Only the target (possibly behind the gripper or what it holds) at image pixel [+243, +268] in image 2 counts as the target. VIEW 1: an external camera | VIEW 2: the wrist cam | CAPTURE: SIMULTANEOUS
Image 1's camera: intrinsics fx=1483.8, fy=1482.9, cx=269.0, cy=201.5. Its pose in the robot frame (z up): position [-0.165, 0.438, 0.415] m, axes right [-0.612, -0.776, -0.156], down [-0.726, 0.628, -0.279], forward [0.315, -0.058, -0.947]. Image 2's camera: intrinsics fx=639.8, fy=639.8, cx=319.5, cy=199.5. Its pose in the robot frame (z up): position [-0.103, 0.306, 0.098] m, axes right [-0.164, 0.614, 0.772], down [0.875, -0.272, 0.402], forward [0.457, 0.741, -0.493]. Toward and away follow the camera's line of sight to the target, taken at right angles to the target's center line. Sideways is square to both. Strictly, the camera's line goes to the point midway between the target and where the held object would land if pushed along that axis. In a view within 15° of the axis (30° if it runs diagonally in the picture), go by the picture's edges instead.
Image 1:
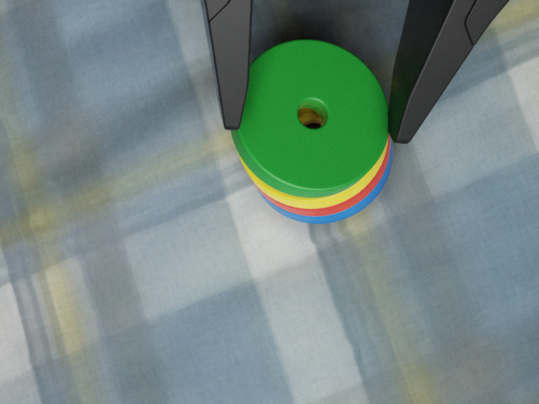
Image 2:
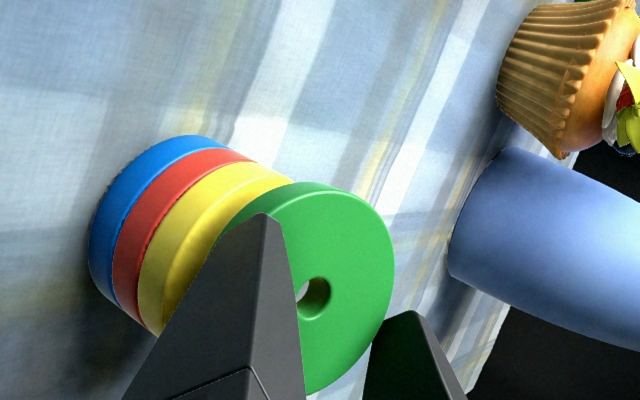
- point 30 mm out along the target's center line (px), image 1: (295, 90)
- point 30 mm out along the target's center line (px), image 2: (356, 341)
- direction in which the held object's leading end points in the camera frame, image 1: [-0.21, 0.26, 0.94]
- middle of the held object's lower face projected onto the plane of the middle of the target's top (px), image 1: (312, 136)
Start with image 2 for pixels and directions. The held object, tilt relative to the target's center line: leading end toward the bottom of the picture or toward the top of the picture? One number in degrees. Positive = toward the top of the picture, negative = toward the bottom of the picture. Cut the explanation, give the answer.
0
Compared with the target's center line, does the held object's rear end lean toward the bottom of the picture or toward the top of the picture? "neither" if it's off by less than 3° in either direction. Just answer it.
neither
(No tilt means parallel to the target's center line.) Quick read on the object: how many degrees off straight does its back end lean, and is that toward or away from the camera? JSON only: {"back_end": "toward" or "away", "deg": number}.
{"back_end": "toward", "deg": 21}
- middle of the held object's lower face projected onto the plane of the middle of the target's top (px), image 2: (248, 257)
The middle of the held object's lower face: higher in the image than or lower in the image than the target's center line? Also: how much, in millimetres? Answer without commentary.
2.5 mm higher
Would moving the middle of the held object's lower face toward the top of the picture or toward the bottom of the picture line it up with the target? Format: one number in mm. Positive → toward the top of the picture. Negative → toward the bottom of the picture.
-2.5
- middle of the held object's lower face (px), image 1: (306, 122)
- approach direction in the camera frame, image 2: [-0.77, -0.40, 0.49]
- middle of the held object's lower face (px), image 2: (291, 284)
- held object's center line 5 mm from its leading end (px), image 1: (310, 116)
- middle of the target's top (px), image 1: (309, 128)
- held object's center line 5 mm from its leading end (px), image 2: (305, 293)
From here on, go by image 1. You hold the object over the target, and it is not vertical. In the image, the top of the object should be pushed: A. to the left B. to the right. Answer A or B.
A
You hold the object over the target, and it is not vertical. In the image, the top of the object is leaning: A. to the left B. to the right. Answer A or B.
B
